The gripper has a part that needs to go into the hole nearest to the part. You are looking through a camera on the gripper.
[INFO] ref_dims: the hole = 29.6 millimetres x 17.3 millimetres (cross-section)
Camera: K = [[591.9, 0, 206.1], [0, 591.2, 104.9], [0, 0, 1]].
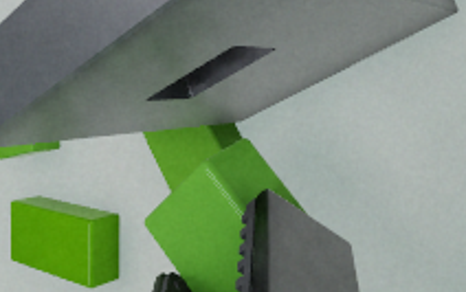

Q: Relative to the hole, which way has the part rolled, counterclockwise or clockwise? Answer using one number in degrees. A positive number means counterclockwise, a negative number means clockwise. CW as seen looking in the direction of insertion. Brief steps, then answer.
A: Across its leading end, its midline runs from (169, 193) to (214, 166)
Matched to the hole, that would run from (171, 190) to (211, 168)
So it's rolled about 7° counterclockwise
Answer: 7
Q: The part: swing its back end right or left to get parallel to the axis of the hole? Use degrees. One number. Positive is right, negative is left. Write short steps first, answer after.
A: Leading end at (192, 179)
10 mm back along its center line: (218, 214)
If it were straight, that would be at (206, 220)
The difference has a component of 13.6 px right
At about 4.41 px/mm, that's 13.6 / 4.41 = 3.1 mm
Its back end leans asin(3.1 / 10) = 18° that way, so its leading end points left
Answer: -18
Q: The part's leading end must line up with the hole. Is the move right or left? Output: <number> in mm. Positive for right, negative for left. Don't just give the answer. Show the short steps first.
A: Leading end at (192, 179), hole at (209, 75)
Gap along the axis ≈ 21.7 mm
Pushed straight in, it lands at (163, 93)
Its miss has a component of 49.7 px left
Scale that way ≈ 4.22 px/mm
Offset = 49.7 / 4.22 = 11.8 mm
Answer: 11.8
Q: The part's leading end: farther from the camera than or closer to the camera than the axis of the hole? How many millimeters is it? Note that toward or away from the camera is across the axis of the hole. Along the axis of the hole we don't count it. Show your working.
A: Leading end at (192, 179), hole at (209, 75)
Gap along the axis ≈ 21.7 mm
Pushed straight in, it lands at (163, 93)
Its miss has a component of 1.9 px farther from the camera
Scale that way ≈ 1.1 px/mm
Offset = 1.9 / 1.1 = 1.7 mm
Answer: farther, 1.7 mm
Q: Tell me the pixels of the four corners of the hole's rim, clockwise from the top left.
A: (143, 101), (233, 45), (278, 48), (190, 98)
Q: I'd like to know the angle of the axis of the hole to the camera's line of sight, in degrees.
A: 75 degrees
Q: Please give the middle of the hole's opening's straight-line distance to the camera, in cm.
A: 14.0 cm
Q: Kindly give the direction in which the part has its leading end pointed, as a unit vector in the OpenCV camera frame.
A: [-0.60, -0.77, 0.20]
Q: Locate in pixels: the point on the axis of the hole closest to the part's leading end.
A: (240, 161)
